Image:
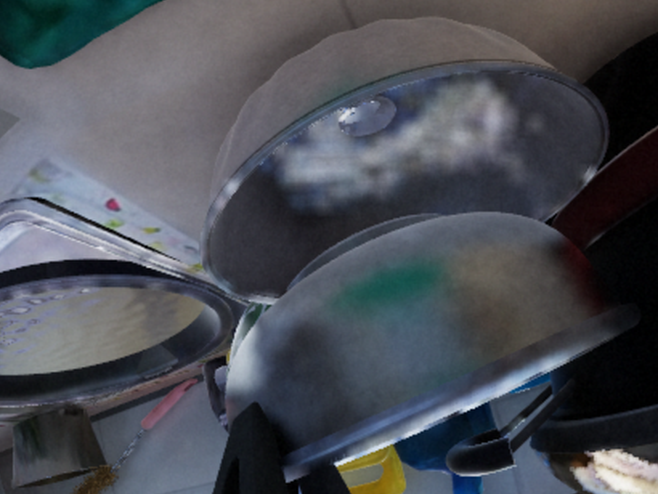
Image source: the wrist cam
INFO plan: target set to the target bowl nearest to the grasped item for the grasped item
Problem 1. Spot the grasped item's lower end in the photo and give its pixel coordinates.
(373, 270)

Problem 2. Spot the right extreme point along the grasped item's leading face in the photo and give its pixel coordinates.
(460, 229)

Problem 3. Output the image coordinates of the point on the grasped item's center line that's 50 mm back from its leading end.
(426, 384)

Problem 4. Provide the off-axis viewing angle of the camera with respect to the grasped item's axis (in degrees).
69.2°

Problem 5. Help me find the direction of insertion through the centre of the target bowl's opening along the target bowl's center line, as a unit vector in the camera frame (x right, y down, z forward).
[-0.27, -0.95, 0.19]

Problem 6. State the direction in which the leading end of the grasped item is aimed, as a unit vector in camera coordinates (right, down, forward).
[-0.36, -0.90, 0.24]

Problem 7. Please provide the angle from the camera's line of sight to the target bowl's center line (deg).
67.0°

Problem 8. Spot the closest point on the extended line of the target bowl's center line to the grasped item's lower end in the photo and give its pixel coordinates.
(431, 258)

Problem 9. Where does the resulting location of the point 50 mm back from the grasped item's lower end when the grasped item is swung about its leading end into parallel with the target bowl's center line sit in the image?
(412, 390)

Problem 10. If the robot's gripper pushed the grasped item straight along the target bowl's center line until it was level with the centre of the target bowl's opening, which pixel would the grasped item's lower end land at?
(360, 231)

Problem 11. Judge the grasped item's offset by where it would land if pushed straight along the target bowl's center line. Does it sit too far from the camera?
No.

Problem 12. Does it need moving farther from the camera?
Yes.

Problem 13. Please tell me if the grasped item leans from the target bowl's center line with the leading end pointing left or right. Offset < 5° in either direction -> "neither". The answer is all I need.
Left

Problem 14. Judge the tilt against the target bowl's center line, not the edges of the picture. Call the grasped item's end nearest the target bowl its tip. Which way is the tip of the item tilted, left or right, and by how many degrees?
Left, 6.5 degrees

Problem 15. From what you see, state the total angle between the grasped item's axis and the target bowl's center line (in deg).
6.7°
